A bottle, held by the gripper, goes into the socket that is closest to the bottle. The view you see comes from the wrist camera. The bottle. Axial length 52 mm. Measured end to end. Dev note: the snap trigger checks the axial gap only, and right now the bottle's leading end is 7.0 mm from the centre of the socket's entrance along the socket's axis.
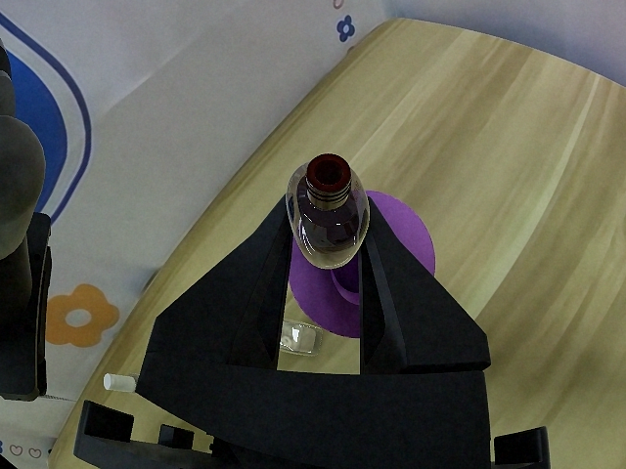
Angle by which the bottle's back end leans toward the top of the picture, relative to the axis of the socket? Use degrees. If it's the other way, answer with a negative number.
18
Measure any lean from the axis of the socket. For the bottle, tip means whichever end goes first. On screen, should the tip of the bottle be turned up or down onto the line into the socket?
up
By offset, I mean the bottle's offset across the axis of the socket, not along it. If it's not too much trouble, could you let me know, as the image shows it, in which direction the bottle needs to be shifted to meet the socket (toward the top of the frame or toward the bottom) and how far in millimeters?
Toward the bottom of the frame, 14.6 mm
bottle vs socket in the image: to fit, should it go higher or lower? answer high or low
low
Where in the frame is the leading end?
[326, 233]
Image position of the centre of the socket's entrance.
[363, 266]
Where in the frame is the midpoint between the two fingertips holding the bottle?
[327, 205]
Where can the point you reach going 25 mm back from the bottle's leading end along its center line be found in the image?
[327, 210]
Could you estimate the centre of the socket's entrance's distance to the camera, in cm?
14.0 cm
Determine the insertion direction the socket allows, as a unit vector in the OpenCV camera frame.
[0.06, 0.00, 1.00]
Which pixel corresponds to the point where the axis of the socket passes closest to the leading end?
[364, 267]
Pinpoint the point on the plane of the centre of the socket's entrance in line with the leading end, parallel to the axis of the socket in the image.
[326, 233]
